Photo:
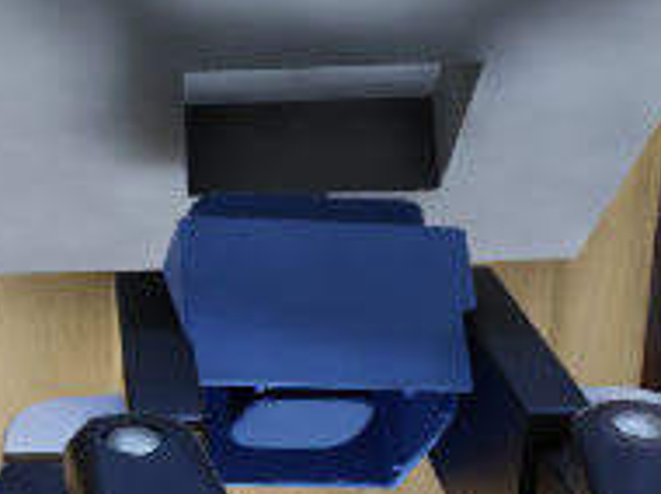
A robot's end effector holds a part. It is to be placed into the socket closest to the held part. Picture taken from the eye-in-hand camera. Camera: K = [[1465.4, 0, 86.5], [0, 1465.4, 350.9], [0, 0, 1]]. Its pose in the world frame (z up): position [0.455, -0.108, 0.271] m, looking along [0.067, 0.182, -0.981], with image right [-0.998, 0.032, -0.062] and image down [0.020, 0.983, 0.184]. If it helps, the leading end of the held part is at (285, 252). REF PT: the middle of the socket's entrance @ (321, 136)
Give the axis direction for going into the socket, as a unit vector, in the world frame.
[0.00, -0.87, -0.49]
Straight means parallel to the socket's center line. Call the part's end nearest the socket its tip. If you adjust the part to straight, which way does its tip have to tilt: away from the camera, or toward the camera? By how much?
Toward the camera, 6 degrees
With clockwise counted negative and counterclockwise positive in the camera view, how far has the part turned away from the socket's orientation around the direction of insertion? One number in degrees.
-11°
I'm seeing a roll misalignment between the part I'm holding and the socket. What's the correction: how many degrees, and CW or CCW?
11° CCW
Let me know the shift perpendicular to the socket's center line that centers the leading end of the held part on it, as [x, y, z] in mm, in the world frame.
[-4.9, -0.3, 0.4]
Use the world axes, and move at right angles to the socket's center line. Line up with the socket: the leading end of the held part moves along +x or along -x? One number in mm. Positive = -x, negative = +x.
4.9
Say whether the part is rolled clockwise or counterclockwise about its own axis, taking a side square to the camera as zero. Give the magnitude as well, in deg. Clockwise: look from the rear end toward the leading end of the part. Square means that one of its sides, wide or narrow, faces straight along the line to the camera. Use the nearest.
clockwise, 16°
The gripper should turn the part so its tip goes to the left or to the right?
So the tip goes to the right.
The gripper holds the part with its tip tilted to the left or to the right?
The tip is tilted to the left.
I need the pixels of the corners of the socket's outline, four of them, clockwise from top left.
(183, 72), (484, 61), (439, 190), (186, 197)
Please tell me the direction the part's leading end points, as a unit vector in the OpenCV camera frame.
[-0.02, -0.91, 0.42]
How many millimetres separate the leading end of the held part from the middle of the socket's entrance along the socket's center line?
14.7 mm
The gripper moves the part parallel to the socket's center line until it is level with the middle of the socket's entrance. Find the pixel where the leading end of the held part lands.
(280, 139)
